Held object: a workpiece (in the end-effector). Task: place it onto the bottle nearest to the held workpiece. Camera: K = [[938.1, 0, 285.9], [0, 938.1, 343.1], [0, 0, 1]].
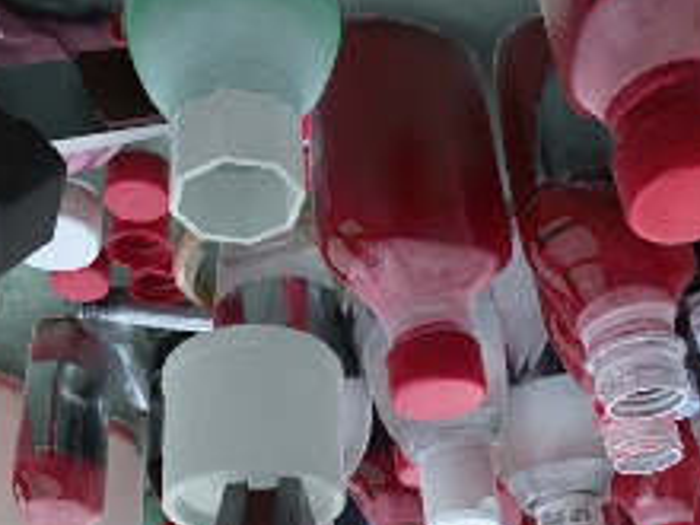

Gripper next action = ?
Tilt the workpiece's rear end 3° to the far side, pivoting on its leading end. Shift the workpiece 2.2 mm left and 5.9 mm to the near side. Then slide it straight on.
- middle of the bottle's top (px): (237, 203)
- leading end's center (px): (252, 369)
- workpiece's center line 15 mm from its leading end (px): (253, 446)
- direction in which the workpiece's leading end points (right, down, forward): [-0.03, -0.83, 0.55]
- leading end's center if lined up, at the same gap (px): (239, 352)
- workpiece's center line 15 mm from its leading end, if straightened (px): (254, 448)
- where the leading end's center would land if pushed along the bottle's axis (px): (248, 222)
